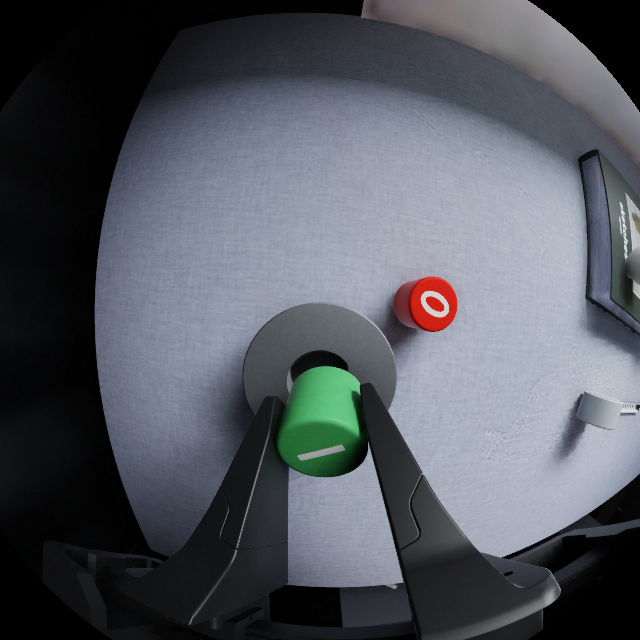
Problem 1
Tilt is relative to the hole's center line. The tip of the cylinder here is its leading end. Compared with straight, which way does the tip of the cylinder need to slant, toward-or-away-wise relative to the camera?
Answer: Away from the camera
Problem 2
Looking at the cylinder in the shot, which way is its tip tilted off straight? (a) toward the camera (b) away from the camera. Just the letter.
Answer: a
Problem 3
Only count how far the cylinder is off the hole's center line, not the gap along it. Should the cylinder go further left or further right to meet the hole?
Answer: left
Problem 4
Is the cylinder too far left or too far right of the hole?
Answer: right
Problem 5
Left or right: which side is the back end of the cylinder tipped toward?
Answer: Left
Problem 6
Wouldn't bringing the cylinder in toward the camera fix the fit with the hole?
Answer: Yes
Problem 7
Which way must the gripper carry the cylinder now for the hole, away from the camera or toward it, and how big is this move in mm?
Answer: Toward the camera, 1 mm.
